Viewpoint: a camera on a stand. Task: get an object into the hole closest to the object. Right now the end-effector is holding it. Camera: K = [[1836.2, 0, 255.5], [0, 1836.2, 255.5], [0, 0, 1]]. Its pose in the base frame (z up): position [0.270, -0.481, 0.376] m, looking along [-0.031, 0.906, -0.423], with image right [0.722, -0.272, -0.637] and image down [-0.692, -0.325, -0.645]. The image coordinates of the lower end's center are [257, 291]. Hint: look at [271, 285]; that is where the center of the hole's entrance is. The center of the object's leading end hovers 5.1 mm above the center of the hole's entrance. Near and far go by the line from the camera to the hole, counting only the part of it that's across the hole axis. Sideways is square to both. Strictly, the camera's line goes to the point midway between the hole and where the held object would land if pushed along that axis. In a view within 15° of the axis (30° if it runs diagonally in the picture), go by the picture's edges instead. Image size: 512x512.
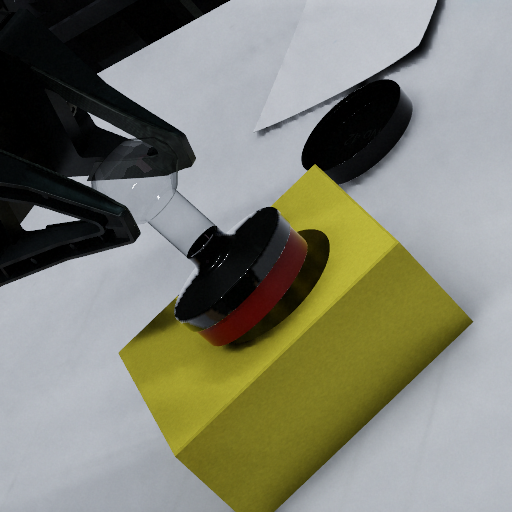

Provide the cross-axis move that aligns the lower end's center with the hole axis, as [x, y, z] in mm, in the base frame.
[4.8, 6.4, 0.0]
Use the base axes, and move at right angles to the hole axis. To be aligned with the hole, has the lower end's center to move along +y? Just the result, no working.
yes
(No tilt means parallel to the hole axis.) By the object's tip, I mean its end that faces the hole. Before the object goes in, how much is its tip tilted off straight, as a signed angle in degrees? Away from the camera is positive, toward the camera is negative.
-8°
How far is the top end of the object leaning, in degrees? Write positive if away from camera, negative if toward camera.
+8°
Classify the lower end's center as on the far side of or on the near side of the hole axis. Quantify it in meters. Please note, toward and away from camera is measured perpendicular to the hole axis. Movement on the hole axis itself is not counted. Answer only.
near side, 0.0062 m
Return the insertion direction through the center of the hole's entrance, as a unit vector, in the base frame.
[0.00, 0.00, -1.00]
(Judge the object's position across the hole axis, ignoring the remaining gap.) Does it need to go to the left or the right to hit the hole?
right
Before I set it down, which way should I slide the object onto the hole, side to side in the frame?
Right
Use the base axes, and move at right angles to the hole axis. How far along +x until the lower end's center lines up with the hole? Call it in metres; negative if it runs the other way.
0.0048
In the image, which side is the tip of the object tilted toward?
Right
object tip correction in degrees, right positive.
-3
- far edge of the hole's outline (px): [249, 263]
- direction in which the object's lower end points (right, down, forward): [0.71, 0.64, 0.29]
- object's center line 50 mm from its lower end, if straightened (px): [164, 198]
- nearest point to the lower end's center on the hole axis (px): [262, 276]
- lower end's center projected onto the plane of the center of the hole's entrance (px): [266, 301]
